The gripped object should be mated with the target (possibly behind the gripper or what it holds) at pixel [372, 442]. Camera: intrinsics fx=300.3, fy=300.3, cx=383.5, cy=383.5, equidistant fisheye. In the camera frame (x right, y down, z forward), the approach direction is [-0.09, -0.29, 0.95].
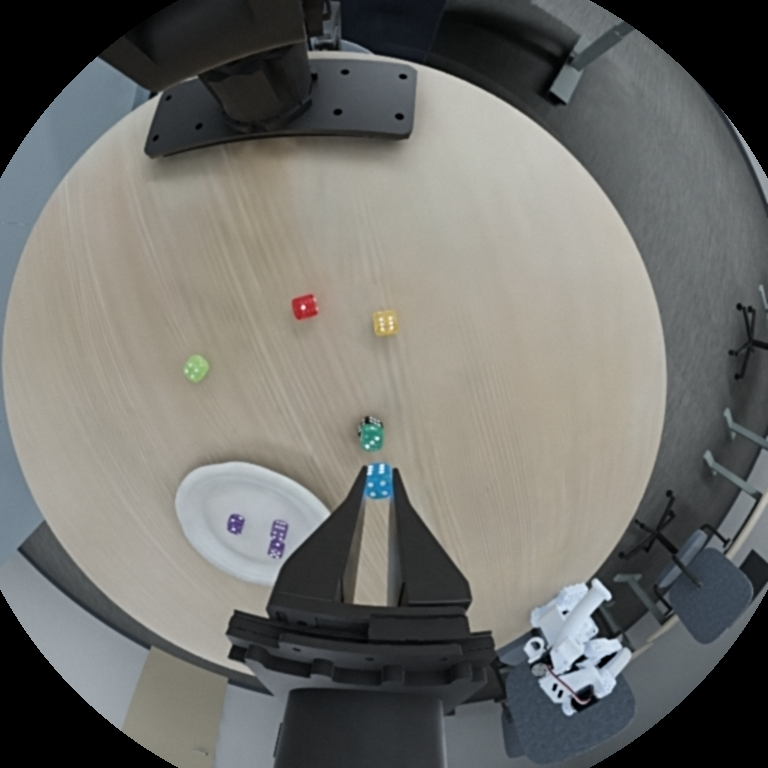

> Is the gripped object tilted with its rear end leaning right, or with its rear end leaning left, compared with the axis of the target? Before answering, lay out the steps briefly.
Leading end at [378, 473]
10 mm back along its center line: [378, 484]
If it were straight, that would be at [380, 484]
The difference has a component of 2.3 px left
At about 2.02 px/mm, that's 2.3 / 2.02 = 1.1 mm
Its rear end leans asin(1.1 / 10) = 6° that way, so its leading end points right
Answer: Left

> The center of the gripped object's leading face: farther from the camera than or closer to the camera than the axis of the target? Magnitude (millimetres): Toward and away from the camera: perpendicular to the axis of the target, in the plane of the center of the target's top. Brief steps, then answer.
Leading end at [378, 473], target at [372, 442]
Gap along the axis ≈ 38.8 mm
Pushed straight on, it lands at [374, 439]
Its miss has a component of 2.9 px closer to the camera
Scale that way ≈ 1.37 px/mm
Offset = 2.9 / 1.37 = 2.1 mm
Answer: Closer, 2.1 mm

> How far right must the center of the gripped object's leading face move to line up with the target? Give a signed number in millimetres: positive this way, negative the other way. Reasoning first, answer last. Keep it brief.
Leading end at [378, 473], target at [372, 442]
Gap along the axis ≈ 38.8 mm
Pushed straight on, it lands at [374, 439]
Its miss has a component of 2.6 px right
Scale that way ≈ 1.56 px/mm
Offset = 2.6 / 1.56 = 1.7 mm
Answer: -1.7

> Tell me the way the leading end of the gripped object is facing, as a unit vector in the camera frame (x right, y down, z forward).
[0.03, -0.29, 0.96]
